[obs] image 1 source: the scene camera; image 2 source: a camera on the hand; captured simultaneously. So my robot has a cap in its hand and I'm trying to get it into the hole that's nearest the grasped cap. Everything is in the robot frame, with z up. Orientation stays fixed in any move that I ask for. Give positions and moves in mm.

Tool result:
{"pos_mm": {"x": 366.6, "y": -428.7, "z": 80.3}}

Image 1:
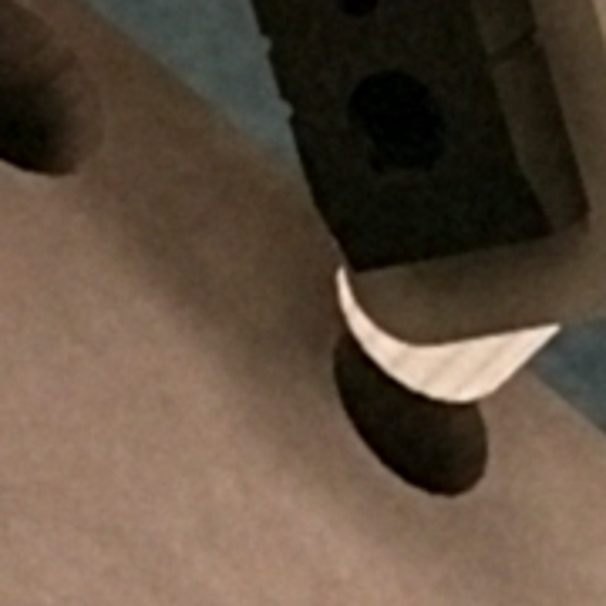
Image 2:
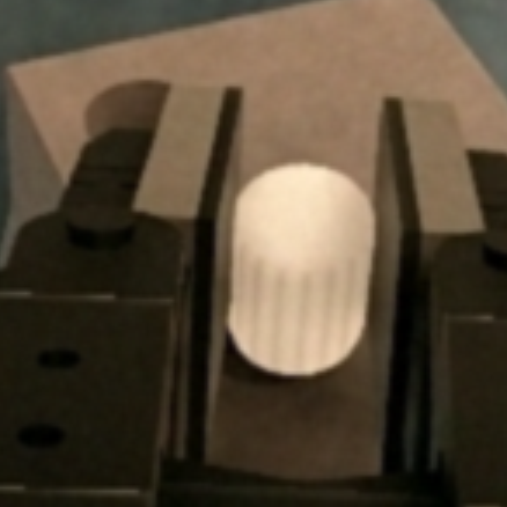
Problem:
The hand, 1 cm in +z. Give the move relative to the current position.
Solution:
{"x": 0.0, "y": 0.0, "z": 10.0}
